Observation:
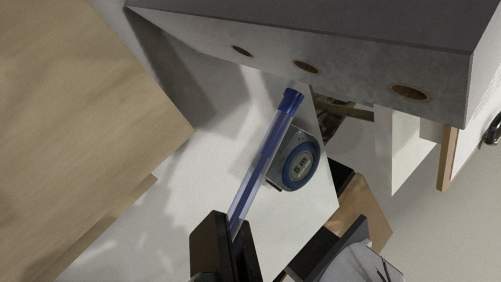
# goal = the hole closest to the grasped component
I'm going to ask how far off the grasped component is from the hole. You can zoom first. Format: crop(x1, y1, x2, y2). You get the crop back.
crop(240, 50, 350, 160)
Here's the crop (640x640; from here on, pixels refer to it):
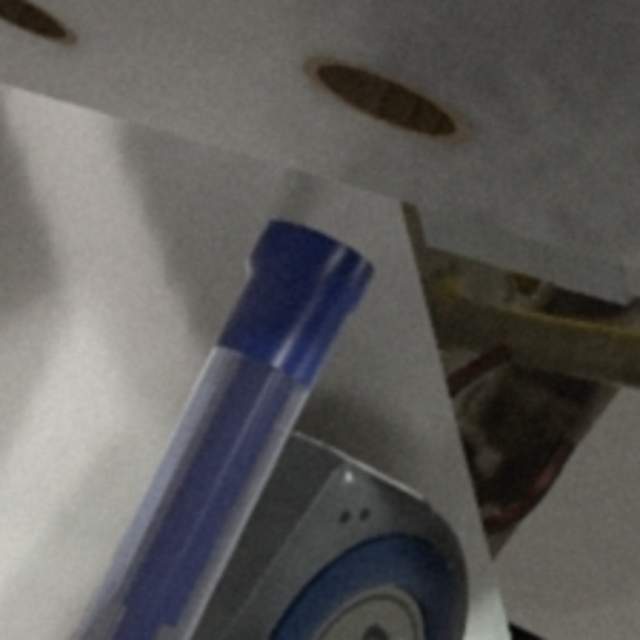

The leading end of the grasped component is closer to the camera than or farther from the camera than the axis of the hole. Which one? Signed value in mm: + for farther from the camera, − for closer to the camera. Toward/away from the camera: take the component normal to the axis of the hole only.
4.7

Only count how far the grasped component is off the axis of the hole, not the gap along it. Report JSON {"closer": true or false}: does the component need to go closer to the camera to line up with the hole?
{"closer": true}

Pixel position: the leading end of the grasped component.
[320, 247]

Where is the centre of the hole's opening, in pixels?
[386, 101]

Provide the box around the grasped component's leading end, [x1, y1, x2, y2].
[266, 219, 375, 275]

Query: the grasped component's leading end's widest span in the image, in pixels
120 px

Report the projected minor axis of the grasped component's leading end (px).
28 px

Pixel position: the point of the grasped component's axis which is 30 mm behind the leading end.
[143, 613]

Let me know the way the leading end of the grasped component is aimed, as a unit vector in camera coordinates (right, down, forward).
[0.43, -0.90, -0.01]

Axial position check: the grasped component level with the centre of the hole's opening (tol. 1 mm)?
no

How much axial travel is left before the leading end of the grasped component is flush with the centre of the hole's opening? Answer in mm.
10.4 mm

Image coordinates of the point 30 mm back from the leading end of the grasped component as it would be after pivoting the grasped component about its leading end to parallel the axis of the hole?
[145, 612]

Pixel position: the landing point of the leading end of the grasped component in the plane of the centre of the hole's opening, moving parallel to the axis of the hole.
[382, 118]
